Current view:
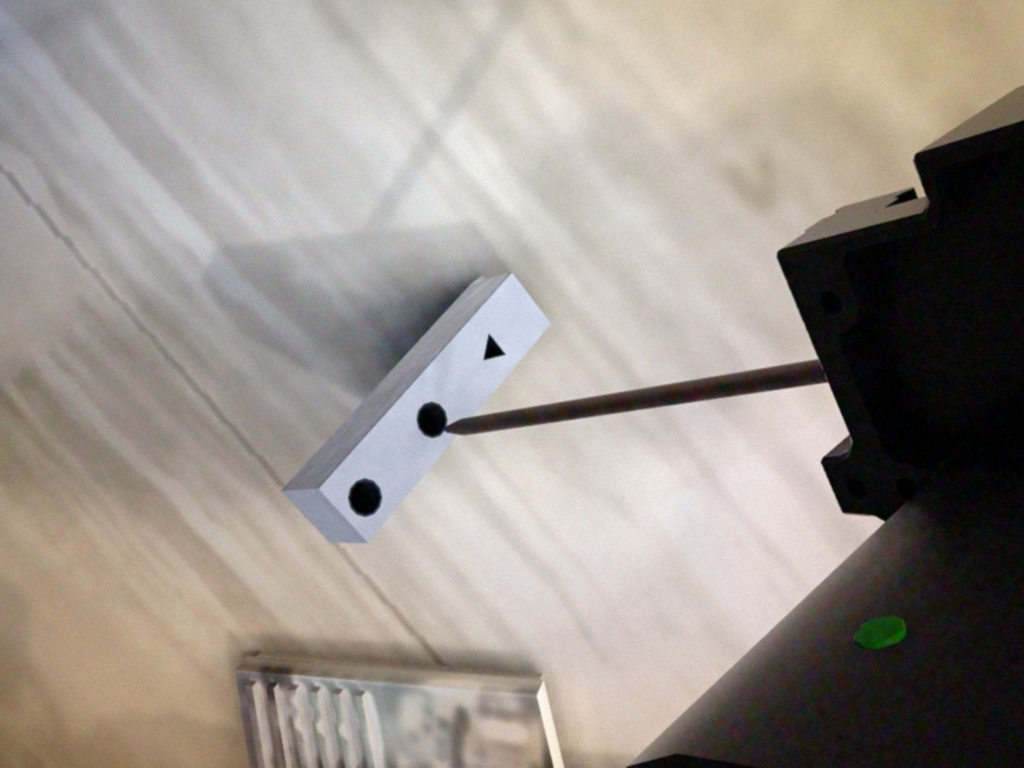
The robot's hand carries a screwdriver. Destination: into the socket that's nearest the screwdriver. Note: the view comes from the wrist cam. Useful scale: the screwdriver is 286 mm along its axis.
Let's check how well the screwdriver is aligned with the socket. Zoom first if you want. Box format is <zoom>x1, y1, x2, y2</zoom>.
<zoom>400, 370, 530, 500</zoom>
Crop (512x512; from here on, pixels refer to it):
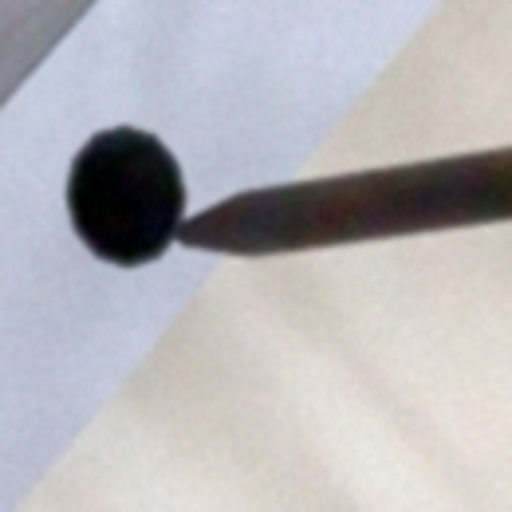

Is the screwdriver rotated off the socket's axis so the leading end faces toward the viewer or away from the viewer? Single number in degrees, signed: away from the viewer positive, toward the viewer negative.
-3

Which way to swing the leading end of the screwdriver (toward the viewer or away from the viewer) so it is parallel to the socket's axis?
away

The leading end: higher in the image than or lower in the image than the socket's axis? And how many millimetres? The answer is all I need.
lower, 3.4 mm

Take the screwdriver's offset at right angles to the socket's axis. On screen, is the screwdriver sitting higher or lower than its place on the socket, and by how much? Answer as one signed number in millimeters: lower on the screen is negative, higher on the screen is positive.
-3.4 mm
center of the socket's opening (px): (126, 196)
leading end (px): (178, 235)
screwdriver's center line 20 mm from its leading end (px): (347, 208)
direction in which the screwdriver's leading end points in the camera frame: [-0.63, 0.12, 0.77]
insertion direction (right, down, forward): [-0.59, 0.11, 0.80]
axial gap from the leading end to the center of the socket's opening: 6.5 mm
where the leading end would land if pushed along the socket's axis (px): (131, 241)
